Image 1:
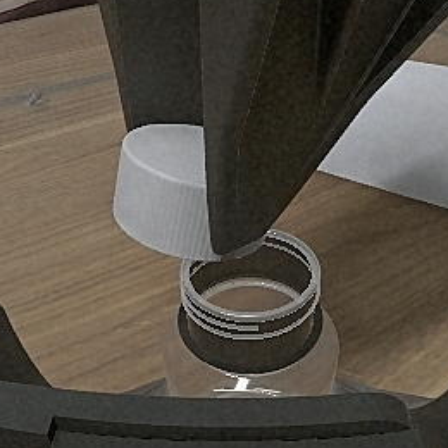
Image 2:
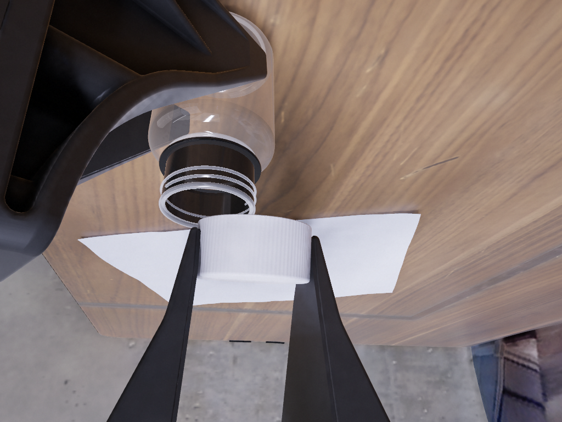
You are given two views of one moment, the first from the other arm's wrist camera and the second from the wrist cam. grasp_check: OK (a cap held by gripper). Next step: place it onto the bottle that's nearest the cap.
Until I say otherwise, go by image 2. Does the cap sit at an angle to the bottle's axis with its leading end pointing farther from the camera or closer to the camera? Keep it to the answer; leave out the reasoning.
Closer
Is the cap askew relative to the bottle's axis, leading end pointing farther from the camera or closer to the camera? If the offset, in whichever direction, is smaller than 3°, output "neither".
Closer
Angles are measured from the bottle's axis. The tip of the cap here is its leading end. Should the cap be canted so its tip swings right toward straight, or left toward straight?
Left
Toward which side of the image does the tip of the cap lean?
Right
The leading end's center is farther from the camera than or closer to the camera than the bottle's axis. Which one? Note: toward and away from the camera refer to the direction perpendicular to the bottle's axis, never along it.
Closer
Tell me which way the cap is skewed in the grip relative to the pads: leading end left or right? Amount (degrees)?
0.6° right
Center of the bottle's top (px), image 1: [250, 266]
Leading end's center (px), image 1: [188, 222]
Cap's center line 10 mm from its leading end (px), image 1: [196, 185]
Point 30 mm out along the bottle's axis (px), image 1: [249, 155]
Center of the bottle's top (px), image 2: [207, 211]
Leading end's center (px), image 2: [253, 224]
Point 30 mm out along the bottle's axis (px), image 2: [200, 297]
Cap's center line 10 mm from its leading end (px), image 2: [251, 254]
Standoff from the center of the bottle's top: 7.1 mm
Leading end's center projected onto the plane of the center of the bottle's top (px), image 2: [253, 205]
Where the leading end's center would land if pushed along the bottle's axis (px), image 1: [190, 245]
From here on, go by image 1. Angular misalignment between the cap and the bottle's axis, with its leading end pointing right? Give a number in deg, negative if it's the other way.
-13.4
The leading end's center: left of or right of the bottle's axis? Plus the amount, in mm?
13.9 mm left
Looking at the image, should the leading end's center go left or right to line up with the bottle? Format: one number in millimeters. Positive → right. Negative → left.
13.9
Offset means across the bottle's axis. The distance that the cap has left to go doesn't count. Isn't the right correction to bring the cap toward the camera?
Yes
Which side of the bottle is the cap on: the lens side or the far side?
the far side
